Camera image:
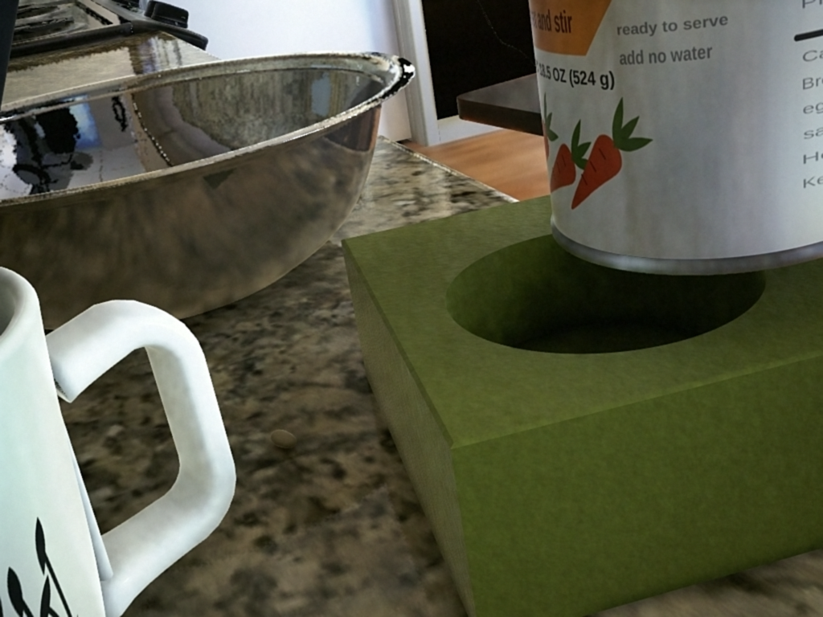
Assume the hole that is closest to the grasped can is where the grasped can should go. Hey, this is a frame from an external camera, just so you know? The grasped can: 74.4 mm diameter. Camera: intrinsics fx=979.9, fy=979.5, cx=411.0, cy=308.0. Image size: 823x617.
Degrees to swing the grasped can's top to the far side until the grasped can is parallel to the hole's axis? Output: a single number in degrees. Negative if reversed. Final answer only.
0
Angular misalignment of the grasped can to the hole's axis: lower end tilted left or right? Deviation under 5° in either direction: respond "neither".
neither
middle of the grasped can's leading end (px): (713, 213)
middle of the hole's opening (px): (600, 281)
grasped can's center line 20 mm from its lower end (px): (709, 128)
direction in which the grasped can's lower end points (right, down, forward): [0.16, 0.91, 0.39]
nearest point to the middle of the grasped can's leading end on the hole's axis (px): (596, 225)
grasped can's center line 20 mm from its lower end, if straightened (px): (711, 128)
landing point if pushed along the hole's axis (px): (714, 270)
